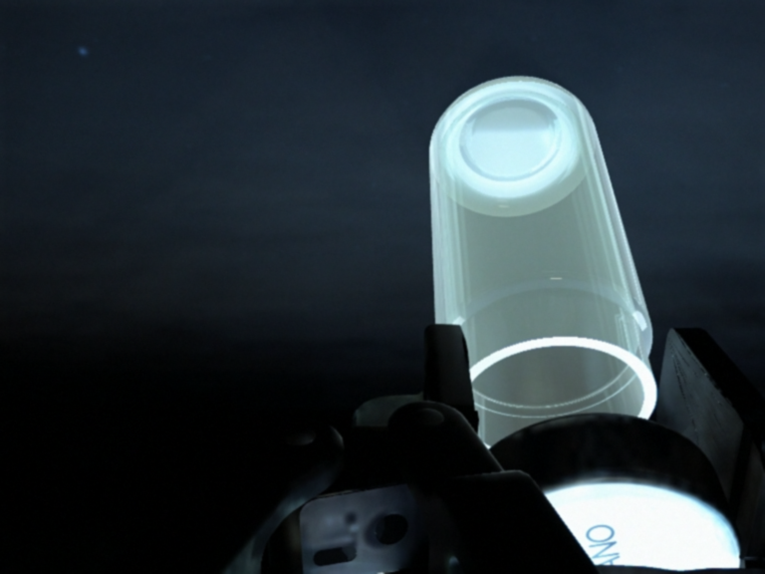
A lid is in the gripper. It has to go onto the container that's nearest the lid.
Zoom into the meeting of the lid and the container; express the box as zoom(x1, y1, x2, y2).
zoom(295, 104, 765, 574)
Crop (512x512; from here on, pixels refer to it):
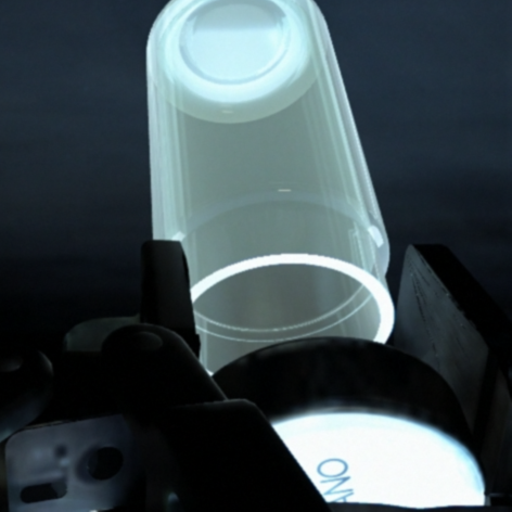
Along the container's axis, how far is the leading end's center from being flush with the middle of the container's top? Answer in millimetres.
21.9 mm
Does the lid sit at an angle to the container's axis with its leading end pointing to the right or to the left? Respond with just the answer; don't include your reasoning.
left
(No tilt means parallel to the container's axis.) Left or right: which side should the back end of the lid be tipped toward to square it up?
Left
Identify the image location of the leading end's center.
(315, 439)
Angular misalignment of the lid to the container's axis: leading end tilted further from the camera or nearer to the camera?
further
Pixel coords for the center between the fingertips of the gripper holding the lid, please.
(287, 290)
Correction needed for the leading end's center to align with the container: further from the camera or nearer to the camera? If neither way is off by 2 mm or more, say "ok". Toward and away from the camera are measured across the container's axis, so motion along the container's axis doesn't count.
ok
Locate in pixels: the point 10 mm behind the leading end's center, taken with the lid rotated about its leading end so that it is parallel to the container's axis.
(325, 498)
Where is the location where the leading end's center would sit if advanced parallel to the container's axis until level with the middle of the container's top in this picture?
(296, 327)
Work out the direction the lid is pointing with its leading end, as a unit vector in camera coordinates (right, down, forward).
[0.03, -0.57, 0.82]
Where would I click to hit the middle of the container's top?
(280, 329)
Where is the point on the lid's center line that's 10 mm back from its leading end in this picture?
(326, 492)
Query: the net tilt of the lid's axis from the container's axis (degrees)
9
